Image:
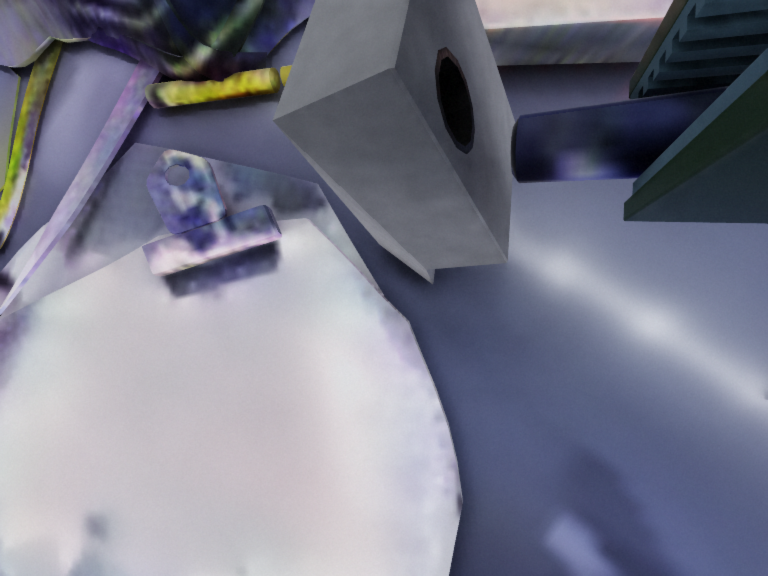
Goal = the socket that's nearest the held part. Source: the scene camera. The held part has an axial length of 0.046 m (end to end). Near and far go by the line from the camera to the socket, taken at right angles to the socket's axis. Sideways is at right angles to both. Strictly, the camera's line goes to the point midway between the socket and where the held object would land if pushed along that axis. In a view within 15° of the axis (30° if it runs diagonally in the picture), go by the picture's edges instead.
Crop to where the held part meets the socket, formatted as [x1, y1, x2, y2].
[370, 0, 710, 340]
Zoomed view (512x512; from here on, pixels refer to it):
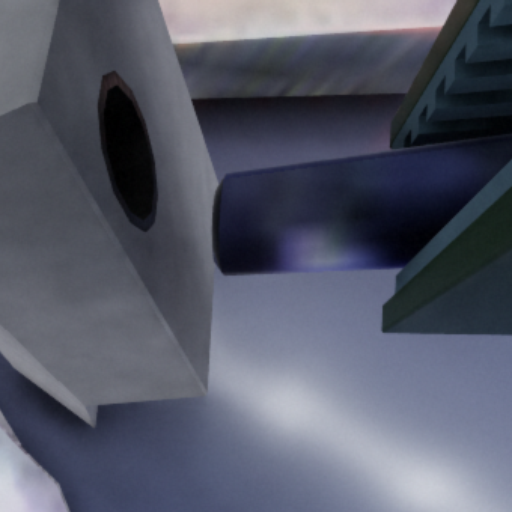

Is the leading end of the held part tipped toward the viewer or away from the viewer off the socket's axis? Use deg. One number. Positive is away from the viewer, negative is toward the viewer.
-4

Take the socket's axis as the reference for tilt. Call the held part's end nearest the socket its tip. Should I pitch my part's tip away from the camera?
Yes.

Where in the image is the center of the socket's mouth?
(131, 156)

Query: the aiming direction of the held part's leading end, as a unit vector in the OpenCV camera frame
[-0.90, -0.08, 0.43]

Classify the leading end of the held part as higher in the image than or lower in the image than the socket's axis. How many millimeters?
11.7 mm lower

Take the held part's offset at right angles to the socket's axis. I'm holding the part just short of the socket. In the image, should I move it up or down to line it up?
up

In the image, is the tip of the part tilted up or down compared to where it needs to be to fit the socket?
up

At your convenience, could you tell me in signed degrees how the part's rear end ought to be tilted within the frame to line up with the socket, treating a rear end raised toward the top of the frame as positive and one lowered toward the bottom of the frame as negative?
+9°

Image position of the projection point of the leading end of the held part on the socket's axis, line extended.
(208, 129)

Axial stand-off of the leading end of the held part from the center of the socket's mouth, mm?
10.5 mm

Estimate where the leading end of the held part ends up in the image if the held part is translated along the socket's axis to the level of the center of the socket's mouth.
(139, 245)

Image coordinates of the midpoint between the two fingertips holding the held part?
(509, 218)

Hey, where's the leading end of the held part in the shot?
(216, 226)
